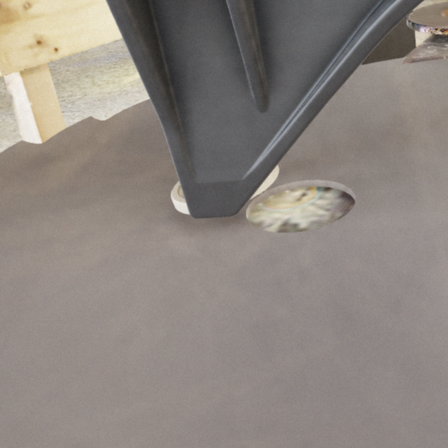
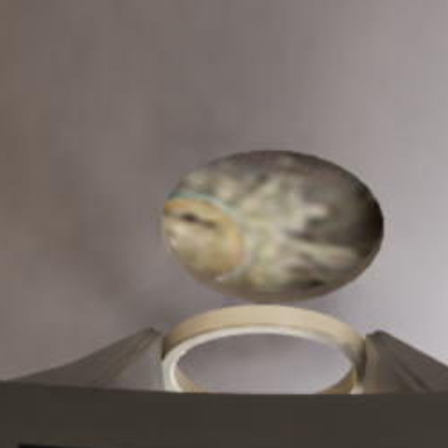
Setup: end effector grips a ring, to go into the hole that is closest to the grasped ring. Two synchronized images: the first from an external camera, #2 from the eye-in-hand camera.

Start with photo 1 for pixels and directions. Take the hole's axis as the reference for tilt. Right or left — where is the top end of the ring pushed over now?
It is pushed over to the left.
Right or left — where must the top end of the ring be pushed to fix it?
It must be pushed to the right.
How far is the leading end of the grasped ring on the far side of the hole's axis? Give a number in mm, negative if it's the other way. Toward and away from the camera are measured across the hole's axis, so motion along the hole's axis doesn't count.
6
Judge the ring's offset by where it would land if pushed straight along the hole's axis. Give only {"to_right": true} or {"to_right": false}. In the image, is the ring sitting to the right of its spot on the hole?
{"to_right": false}
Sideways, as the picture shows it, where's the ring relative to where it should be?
Too far left
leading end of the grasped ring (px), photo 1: [227, 185]
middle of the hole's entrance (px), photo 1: [300, 204]
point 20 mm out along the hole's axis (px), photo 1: [289, 137]
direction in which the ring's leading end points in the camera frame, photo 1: [0.28, 0.89, 0.35]
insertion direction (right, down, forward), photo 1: [0.14, 0.92, 0.36]
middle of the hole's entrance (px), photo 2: [272, 231]
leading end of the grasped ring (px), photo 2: [264, 359]
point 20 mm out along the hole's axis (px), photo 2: [268, 344]
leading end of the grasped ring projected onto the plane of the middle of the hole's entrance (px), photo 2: [265, 322]
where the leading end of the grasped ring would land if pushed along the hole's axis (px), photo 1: [231, 208]
